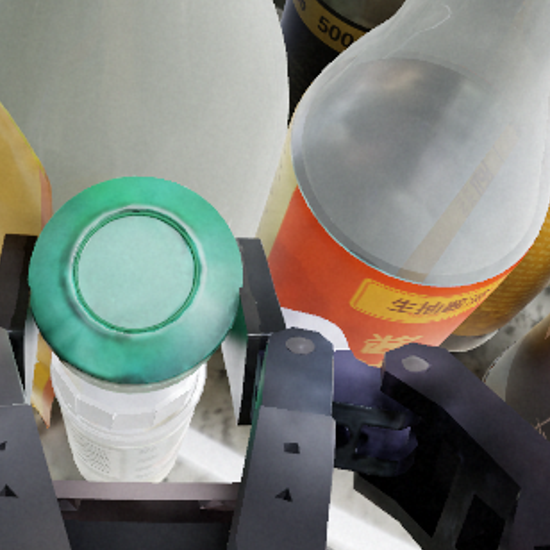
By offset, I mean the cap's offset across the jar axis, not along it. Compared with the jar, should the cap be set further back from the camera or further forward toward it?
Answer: Further forward

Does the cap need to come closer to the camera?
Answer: Yes.

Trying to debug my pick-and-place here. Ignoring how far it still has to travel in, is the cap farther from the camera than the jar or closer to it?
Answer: Farther

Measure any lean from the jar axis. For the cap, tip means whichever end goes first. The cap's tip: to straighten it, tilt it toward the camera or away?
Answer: Toward, by 7°.

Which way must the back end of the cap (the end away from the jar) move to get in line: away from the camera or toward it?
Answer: Away from the camera

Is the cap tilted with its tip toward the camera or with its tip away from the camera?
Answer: It's tilted 7° with its tip away from the camera.
